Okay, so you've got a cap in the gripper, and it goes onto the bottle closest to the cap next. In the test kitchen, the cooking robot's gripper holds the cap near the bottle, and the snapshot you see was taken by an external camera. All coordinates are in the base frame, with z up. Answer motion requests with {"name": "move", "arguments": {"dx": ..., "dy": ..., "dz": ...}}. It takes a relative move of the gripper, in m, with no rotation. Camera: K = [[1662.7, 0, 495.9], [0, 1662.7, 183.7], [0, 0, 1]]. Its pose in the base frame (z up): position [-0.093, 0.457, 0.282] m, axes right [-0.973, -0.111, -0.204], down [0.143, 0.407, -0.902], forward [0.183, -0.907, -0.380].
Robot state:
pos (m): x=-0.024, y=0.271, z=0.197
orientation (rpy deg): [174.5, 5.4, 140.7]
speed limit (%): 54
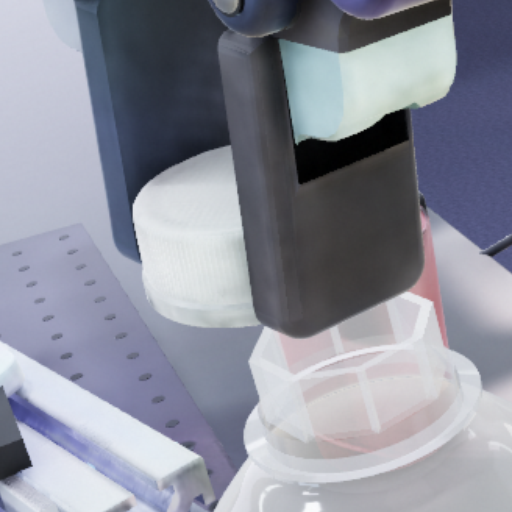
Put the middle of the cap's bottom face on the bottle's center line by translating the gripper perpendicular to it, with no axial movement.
{"name": "move", "arguments": {"dx": -0.011, "dy": 0.008, "dz": 0.000}}
